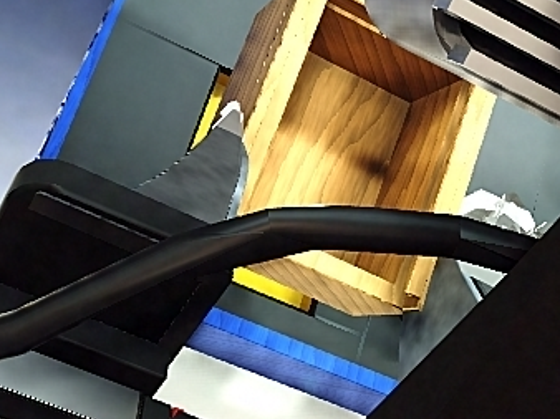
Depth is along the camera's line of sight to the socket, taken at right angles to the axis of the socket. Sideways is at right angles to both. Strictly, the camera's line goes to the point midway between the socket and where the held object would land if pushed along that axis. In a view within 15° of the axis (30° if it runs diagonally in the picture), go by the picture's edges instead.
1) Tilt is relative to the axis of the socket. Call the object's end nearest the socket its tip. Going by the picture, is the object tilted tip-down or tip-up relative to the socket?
tip-up
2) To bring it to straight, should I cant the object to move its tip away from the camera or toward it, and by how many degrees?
Tip toward the camera, 4.3°
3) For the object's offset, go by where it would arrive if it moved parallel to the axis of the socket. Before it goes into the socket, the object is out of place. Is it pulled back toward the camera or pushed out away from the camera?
Pulled back
